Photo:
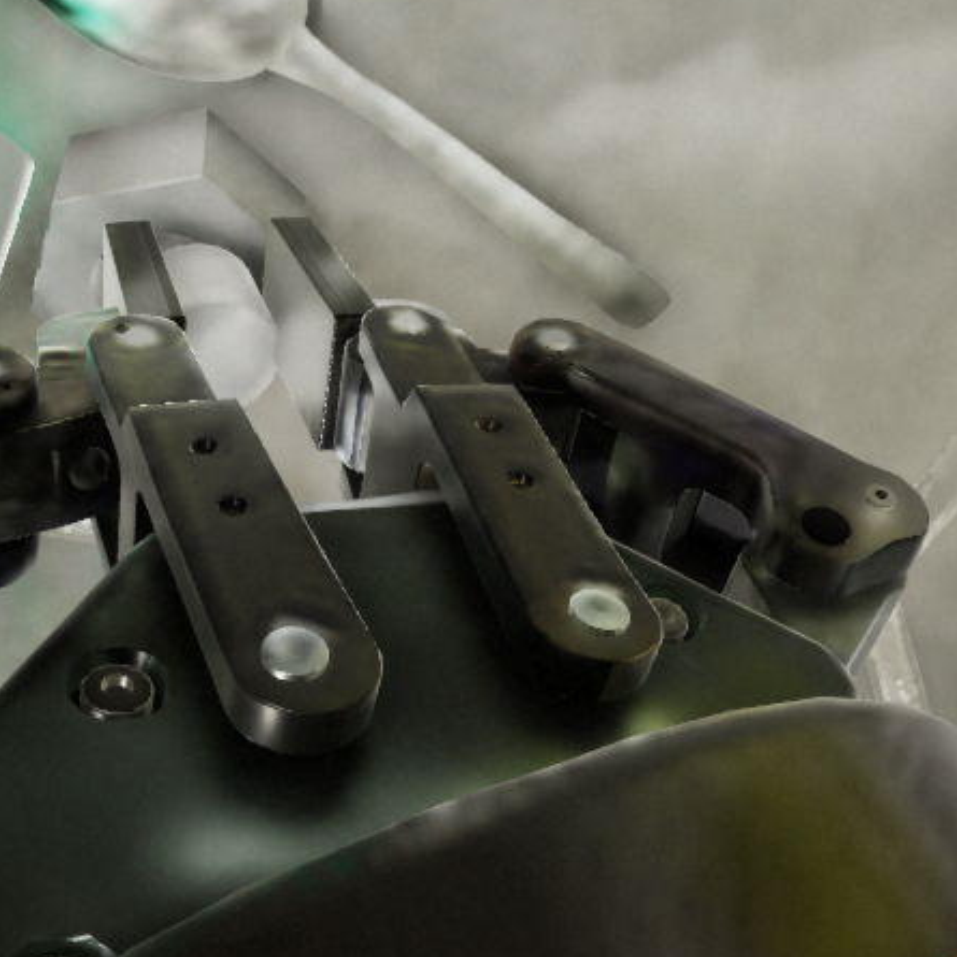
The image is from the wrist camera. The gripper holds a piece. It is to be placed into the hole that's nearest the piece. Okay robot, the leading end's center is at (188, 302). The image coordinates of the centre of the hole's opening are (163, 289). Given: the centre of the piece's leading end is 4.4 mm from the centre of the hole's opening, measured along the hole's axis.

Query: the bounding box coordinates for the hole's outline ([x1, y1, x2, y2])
[91, 233, 235, 340]
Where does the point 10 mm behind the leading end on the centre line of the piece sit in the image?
(202, 334)
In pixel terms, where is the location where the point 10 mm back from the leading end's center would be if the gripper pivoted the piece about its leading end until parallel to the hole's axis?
(184, 343)
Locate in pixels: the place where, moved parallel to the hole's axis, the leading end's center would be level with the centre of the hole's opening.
(190, 285)
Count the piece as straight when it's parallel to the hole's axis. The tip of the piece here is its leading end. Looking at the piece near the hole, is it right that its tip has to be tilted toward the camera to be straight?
Yes
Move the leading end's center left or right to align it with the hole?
Left
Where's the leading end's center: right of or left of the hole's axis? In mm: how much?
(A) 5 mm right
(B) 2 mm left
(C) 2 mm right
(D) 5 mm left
A
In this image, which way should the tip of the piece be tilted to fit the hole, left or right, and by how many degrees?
Right, 15 degrees
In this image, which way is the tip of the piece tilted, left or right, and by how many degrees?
Left, 15 degrees
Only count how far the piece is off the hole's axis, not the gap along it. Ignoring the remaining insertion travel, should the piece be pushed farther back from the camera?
Yes.
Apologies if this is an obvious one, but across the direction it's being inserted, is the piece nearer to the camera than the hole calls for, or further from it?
nearer
